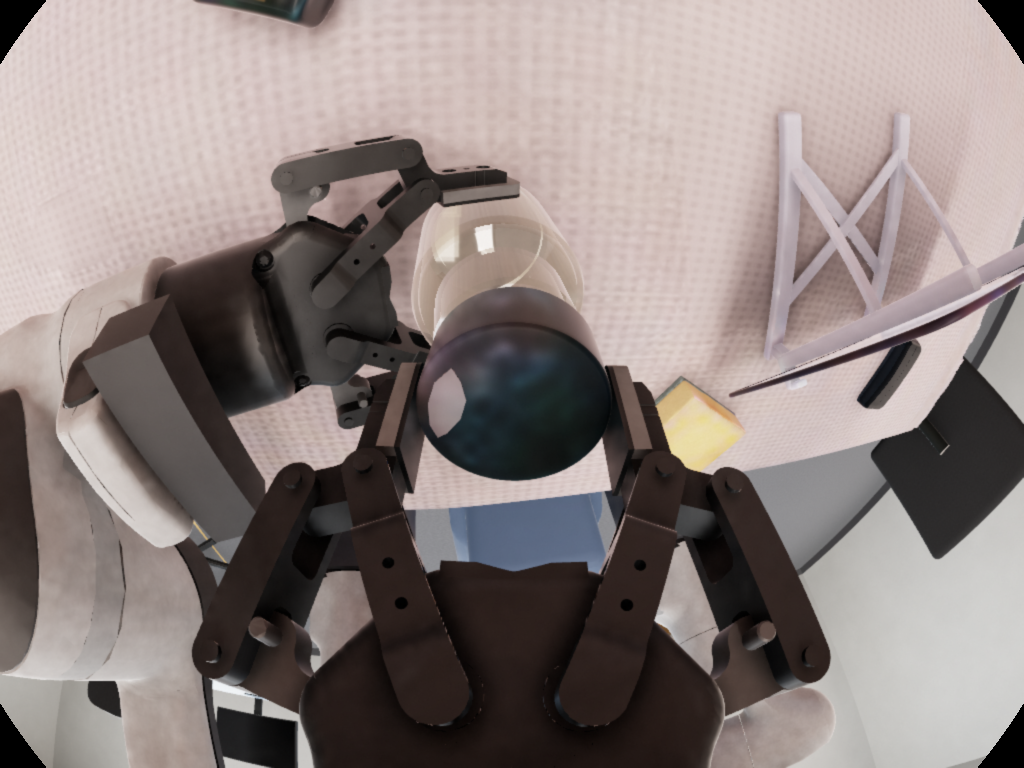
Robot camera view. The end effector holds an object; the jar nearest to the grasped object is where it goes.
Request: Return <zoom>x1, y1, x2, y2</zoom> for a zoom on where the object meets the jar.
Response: <zoom>390, 200, 650, 460</zoom>
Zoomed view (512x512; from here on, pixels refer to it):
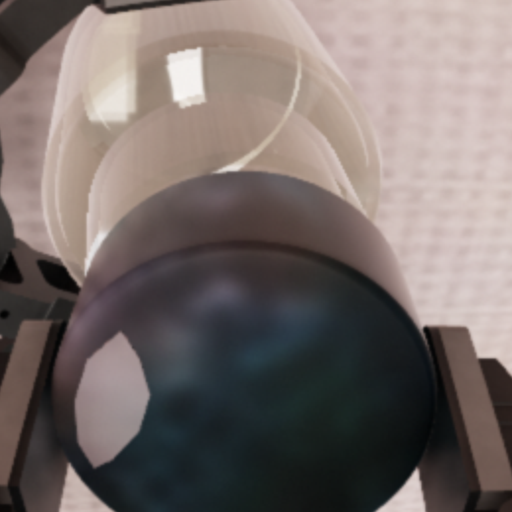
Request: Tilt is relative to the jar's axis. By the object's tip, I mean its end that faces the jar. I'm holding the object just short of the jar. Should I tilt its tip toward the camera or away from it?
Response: Toward the camera.
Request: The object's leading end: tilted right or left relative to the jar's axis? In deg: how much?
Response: 6.8° right
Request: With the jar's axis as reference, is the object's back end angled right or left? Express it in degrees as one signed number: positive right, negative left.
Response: -6.8
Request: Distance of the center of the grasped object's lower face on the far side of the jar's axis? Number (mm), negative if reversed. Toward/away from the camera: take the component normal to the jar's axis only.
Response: 3.2
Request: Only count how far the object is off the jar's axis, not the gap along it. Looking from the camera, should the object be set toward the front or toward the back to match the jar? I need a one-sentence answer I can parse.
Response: It should be set toward the front.
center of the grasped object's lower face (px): [245, 326]
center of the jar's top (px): [234, 286]
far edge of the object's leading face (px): [269, 451]
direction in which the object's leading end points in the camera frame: [0.01, -0.56, 0.83]
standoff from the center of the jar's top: 8.3 mm
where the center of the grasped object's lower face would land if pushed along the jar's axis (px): [239, 299]
